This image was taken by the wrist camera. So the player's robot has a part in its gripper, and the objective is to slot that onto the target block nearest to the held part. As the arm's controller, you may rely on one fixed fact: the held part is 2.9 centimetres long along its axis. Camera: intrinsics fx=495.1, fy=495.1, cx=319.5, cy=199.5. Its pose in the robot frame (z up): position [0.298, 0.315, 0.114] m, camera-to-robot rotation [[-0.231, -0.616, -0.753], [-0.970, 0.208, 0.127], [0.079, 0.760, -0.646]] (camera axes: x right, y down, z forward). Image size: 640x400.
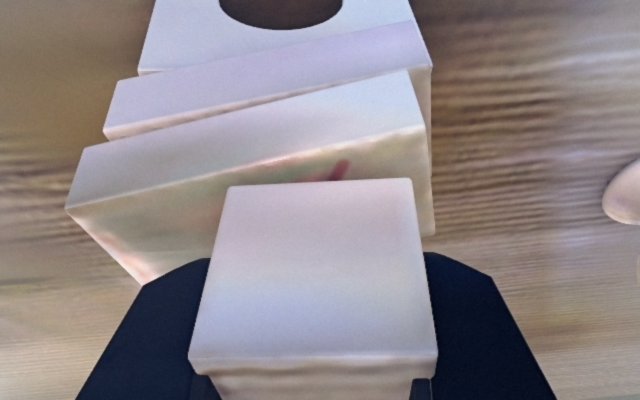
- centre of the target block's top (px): (264, 224)
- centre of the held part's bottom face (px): (325, 239)
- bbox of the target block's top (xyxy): [59, 125, 437, 294]
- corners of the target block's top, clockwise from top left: (59, 209), (427, 125), (437, 236), (148, 294)
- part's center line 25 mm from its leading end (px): (320, 379)
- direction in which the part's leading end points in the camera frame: [0.03, -0.70, 0.71]
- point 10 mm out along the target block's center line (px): (264, 272)
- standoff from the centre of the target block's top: 4.1 mm
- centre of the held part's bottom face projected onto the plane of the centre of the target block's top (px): (323, 221)
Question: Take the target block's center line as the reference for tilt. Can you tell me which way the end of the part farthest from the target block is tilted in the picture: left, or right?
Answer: Left
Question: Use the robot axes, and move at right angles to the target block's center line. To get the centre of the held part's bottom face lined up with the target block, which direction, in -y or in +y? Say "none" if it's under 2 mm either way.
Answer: +y
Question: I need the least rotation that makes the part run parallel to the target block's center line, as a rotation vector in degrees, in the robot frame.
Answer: [5, -6, 0]
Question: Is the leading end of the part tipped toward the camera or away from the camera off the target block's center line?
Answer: away
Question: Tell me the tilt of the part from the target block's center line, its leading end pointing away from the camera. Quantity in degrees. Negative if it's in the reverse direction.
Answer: 5.0
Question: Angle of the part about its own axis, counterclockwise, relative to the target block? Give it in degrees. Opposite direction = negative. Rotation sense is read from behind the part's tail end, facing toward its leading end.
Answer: -8.0
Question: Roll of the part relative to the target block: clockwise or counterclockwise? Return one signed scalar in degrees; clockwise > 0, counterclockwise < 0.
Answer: 8.0
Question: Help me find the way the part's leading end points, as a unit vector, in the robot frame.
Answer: [-0.11, -0.09, -0.99]
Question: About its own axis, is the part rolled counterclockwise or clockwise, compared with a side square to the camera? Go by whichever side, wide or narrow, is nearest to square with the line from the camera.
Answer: counterclockwise
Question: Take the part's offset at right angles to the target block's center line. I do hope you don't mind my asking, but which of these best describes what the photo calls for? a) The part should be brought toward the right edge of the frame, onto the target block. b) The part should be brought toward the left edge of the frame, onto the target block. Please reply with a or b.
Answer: b
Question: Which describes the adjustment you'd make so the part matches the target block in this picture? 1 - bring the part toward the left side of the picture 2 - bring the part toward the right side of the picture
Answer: 1
